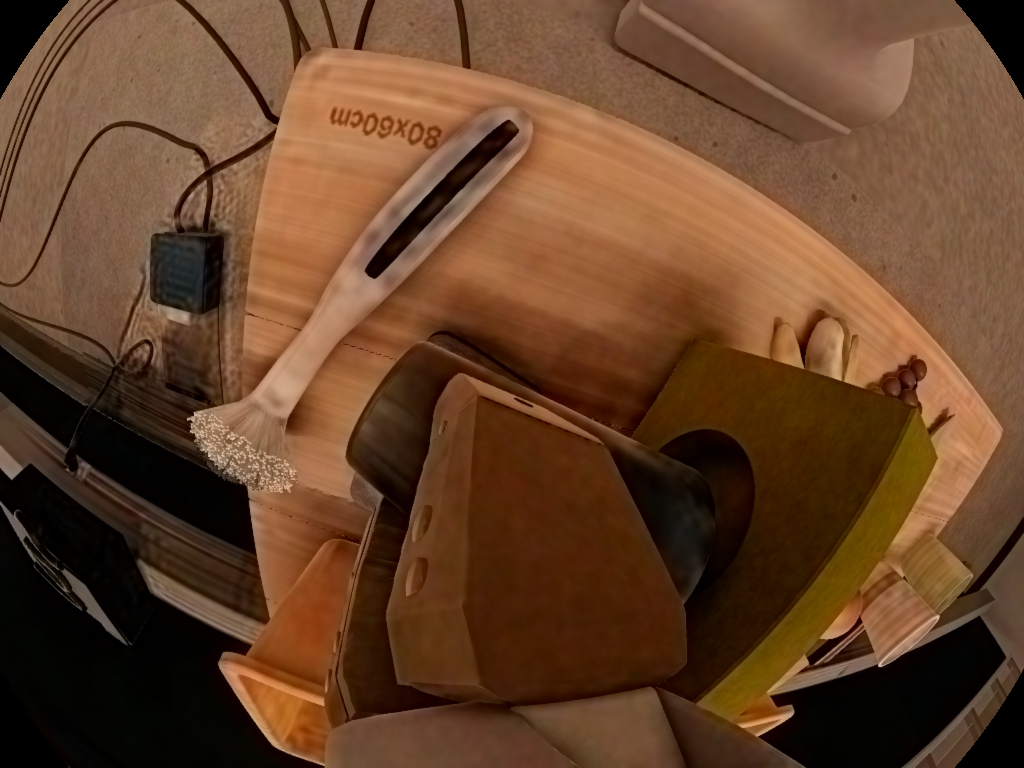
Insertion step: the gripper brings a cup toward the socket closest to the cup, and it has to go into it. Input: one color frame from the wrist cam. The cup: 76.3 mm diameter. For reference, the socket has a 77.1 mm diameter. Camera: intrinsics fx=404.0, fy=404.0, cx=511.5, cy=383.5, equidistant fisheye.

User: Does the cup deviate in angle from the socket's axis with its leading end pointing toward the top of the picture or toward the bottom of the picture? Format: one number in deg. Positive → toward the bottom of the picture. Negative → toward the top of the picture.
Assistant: 3

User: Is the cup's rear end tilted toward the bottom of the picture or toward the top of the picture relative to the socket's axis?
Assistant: Up

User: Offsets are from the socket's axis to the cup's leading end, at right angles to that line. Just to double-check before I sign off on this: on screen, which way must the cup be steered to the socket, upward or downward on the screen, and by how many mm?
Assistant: Upward, 19.8 mm

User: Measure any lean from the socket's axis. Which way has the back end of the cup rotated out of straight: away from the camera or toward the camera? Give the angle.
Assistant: Away from the camera, 7°

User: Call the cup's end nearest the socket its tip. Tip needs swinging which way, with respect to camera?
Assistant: Away from the camera.

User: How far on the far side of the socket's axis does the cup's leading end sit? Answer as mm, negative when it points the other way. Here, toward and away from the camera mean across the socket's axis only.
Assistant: -4.9

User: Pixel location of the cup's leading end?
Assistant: [639, 553]

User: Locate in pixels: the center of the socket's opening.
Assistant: [674, 513]

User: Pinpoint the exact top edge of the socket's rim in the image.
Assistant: [711, 427]

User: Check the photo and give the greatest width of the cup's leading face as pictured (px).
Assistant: 200 px

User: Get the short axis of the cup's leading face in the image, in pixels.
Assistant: 111 px

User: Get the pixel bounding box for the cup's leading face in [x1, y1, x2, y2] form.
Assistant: [578, 466, 716, 649]

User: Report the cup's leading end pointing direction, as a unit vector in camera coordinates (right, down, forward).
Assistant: [0.84, 0.53, 0.10]

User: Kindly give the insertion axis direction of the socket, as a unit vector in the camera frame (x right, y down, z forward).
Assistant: [0.84, 0.49, 0.23]

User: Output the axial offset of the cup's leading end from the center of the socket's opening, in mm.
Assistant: 11.7 mm

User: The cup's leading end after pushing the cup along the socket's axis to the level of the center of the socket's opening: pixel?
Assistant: [659, 561]
